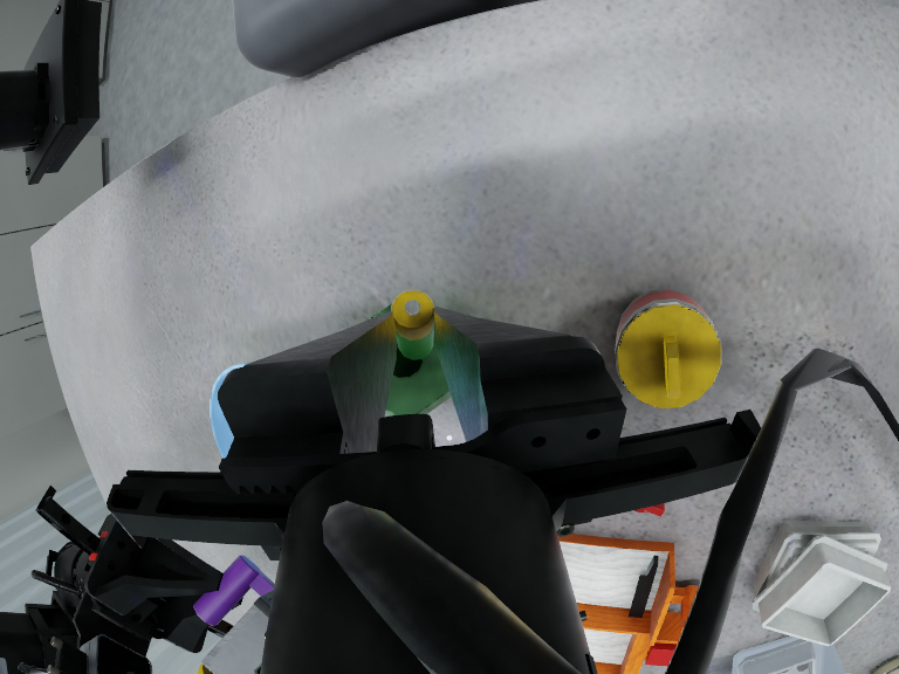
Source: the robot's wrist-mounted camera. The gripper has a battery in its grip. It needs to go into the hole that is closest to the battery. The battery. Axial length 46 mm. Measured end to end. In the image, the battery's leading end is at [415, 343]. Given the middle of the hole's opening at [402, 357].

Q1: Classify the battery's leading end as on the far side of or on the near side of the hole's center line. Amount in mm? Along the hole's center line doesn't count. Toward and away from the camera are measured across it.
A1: Far side, 5.2 mm

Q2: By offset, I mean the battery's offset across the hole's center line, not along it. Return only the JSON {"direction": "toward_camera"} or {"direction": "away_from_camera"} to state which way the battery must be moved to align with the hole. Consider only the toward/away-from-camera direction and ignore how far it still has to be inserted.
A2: {"direction": "toward_camera"}

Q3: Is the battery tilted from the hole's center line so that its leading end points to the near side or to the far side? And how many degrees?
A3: Near side, 1°

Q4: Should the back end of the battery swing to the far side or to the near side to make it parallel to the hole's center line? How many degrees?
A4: Near side, 1°

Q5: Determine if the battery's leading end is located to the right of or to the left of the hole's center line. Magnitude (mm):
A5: Right, 7.1 mm

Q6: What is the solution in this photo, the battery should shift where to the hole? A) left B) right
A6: A

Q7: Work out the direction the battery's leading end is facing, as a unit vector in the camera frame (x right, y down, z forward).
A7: [-0.05, 0.32, 0.95]

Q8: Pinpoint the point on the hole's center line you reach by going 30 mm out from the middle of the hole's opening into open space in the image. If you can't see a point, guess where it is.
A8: [398, 338]

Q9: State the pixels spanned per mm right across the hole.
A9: 2.1

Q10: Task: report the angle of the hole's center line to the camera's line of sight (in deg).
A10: 15°

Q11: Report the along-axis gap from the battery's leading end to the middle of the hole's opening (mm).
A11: 2.1 mm

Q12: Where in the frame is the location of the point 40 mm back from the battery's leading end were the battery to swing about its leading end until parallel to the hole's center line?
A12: [413, 314]

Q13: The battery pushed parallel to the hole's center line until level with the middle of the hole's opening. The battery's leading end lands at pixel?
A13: [415, 345]

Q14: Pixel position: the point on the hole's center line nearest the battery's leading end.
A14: [402, 356]
